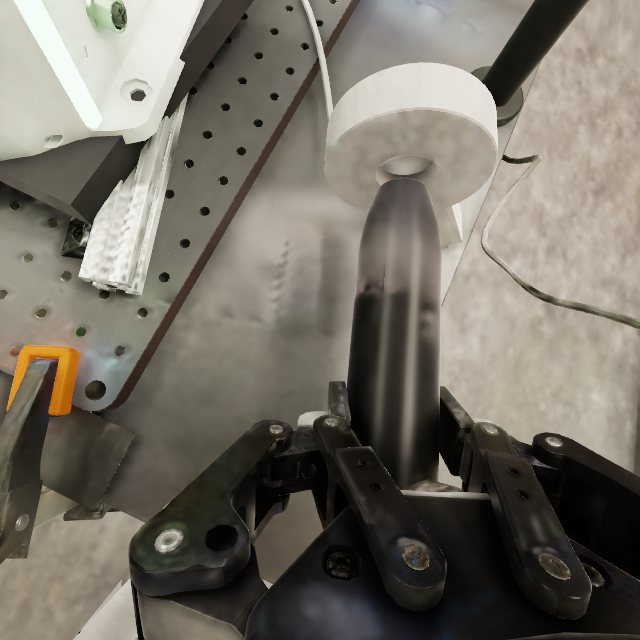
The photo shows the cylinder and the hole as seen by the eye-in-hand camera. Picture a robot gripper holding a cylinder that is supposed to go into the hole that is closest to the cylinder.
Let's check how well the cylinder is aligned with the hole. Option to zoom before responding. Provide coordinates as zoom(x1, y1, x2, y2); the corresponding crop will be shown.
zoom(330, 100, 630, 400)
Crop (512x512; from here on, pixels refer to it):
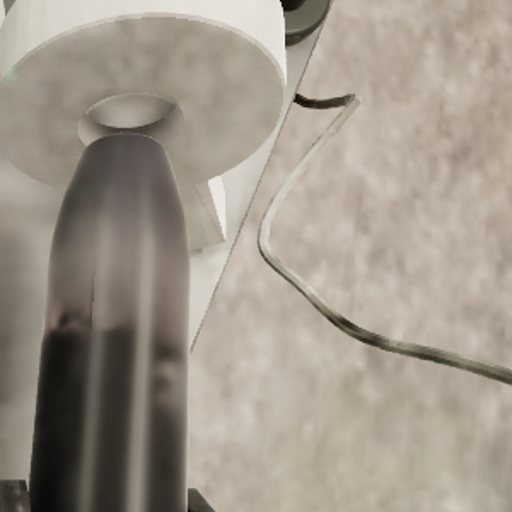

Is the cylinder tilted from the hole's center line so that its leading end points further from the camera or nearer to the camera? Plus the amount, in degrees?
further, 2°
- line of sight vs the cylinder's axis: 55°
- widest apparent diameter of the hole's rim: 107 px
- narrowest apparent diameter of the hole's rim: 64 px
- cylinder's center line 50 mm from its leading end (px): (114, 315)

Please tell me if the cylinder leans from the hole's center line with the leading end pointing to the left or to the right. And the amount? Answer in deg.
right, 1°

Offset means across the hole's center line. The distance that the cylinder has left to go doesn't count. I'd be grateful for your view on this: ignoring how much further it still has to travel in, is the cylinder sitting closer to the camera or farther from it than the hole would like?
closer

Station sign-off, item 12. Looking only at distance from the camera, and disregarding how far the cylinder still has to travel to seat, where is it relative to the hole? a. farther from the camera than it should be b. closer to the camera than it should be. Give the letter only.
b
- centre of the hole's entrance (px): (130, 127)
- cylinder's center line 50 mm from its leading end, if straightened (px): (118, 317)
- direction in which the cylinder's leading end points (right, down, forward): [0.10, -0.96, 0.25]
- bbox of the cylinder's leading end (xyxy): [80, 128, 167, 180]

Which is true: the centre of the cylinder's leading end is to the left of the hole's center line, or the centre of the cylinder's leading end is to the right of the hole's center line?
left
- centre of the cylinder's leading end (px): (122, 156)
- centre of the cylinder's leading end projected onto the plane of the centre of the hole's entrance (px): (123, 121)
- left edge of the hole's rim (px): (77, 130)
